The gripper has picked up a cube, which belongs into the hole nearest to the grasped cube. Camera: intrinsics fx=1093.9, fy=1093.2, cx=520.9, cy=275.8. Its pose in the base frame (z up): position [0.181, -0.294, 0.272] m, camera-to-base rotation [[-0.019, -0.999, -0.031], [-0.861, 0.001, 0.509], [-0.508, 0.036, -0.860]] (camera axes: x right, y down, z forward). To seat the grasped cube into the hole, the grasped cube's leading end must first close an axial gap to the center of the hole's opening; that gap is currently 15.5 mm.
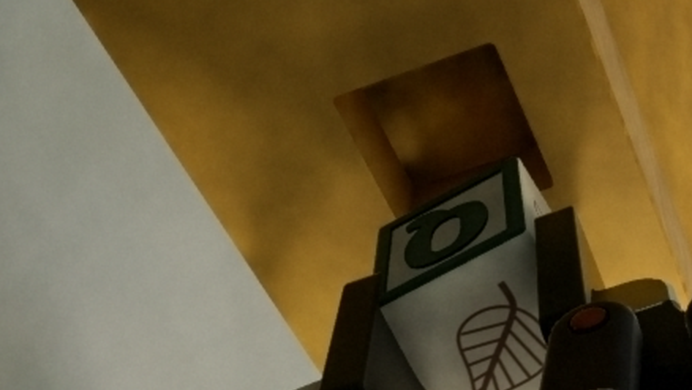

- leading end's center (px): x=486, y=251
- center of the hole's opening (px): x=445, y=143
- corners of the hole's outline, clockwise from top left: x=330, y=98, x=493, y=41, x=556, y=186, x=404, y=233
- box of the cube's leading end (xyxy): [375, 152, 592, 342]
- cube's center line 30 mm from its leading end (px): x=490, y=338
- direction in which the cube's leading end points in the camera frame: [-0.05, -0.50, 0.86]
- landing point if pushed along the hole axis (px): x=490, y=206
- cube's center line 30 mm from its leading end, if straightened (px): x=476, y=355
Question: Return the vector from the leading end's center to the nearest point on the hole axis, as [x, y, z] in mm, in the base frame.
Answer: [12.2, 2.8, 11.3]
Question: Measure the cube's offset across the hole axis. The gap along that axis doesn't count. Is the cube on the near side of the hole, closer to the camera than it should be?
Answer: No
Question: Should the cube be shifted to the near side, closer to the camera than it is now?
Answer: Yes
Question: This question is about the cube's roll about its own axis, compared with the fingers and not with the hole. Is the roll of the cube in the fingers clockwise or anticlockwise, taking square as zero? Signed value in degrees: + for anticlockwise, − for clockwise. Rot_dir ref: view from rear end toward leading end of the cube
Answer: 9
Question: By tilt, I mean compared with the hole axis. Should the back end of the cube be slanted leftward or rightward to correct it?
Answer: It should be slanted leftward.
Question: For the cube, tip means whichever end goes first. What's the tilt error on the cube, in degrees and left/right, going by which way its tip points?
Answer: 4° left
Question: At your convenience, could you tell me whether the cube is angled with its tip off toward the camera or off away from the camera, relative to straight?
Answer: Away
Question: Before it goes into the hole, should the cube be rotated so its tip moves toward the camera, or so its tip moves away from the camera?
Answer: It should be rotated so its tip moves toward the camera.
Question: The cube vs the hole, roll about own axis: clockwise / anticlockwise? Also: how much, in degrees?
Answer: anticlockwise, 8°
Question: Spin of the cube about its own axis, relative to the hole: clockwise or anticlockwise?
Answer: anticlockwise
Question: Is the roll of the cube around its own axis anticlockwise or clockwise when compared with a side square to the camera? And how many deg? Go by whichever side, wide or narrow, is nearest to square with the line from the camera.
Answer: anticlockwise, 28°
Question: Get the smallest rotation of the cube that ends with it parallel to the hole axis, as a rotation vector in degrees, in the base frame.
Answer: [-4, -5, -6]
